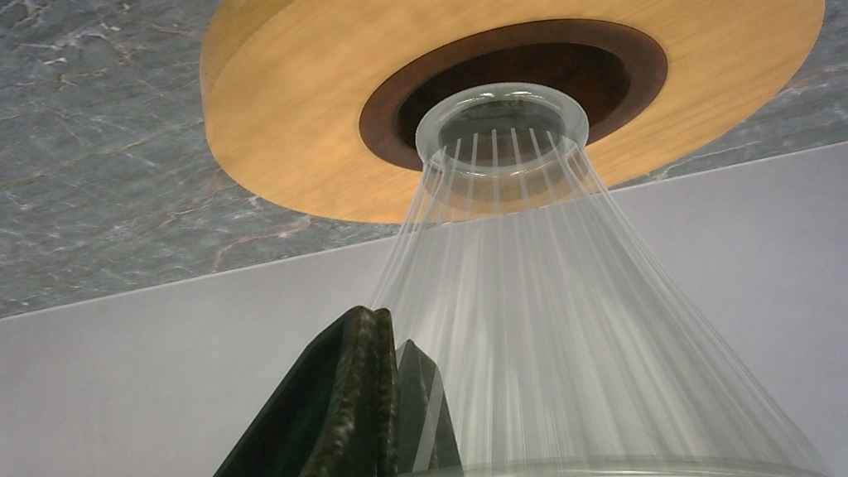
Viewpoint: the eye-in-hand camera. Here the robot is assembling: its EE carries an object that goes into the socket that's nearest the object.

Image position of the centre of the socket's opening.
(513, 107)
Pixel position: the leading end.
(501, 130)
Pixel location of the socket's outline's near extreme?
(501, 50)
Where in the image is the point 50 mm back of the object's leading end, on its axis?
(523, 373)
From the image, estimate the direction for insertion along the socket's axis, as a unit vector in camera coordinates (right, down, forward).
[-0.17, -0.93, 0.34]
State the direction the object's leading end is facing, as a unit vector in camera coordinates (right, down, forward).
[-0.04, -0.89, 0.46]
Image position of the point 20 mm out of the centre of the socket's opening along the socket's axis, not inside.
(533, 199)
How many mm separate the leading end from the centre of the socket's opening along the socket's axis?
5.1 mm
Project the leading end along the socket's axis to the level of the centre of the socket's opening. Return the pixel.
(496, 107)
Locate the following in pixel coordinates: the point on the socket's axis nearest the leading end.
(518, 130)
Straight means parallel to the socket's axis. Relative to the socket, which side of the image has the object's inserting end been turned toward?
Right
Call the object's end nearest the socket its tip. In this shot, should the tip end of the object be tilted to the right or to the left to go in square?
It should be tilted to the left.
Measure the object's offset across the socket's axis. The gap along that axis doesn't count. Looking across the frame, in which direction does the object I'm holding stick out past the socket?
To the left.
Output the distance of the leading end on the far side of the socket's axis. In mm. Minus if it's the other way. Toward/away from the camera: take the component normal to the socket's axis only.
-1.7
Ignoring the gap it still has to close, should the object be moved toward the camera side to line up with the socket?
No
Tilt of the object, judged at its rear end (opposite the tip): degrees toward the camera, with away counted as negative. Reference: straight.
8°
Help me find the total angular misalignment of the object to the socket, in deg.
10°
